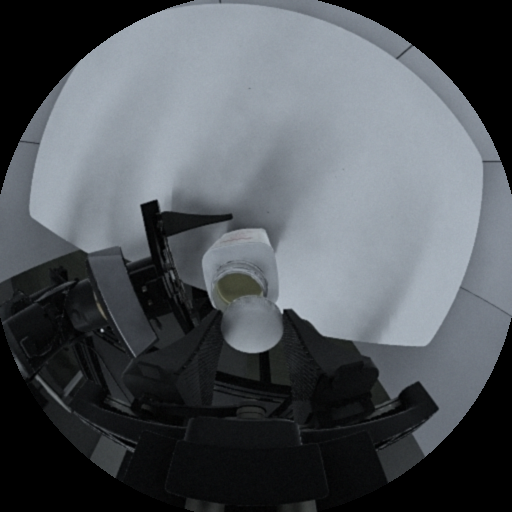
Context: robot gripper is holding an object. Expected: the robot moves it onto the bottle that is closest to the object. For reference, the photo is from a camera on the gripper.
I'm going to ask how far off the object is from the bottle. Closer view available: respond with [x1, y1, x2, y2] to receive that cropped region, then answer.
[170, 250, 320, 400]
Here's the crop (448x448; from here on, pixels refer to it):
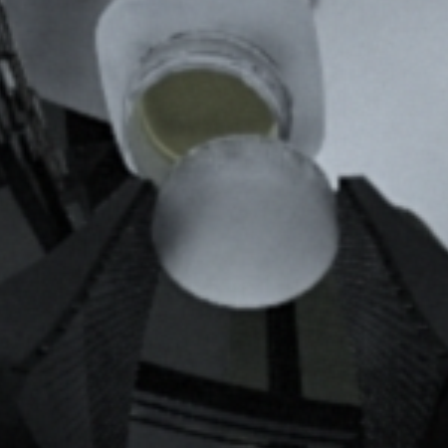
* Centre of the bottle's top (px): (202, 140)
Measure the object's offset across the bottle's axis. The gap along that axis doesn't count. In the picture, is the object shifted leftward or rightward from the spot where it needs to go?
It's shifted rightward.
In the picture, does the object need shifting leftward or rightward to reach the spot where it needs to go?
It needs shifting leftward.
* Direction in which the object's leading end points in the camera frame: [-0.01, -0.23, 0.97]
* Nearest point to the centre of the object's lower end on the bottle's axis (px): (201, 145)
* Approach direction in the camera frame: [0.00, -0.26, 0.97]
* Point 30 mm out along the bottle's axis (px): (186, 223)
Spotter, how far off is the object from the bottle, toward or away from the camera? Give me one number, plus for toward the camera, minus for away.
-16.2 mm
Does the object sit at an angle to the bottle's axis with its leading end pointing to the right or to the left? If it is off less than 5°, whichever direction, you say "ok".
ok
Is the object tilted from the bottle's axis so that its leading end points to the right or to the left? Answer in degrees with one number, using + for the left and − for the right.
0
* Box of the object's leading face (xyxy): [158, 134, 335, 279]
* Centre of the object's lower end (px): (246, 213)
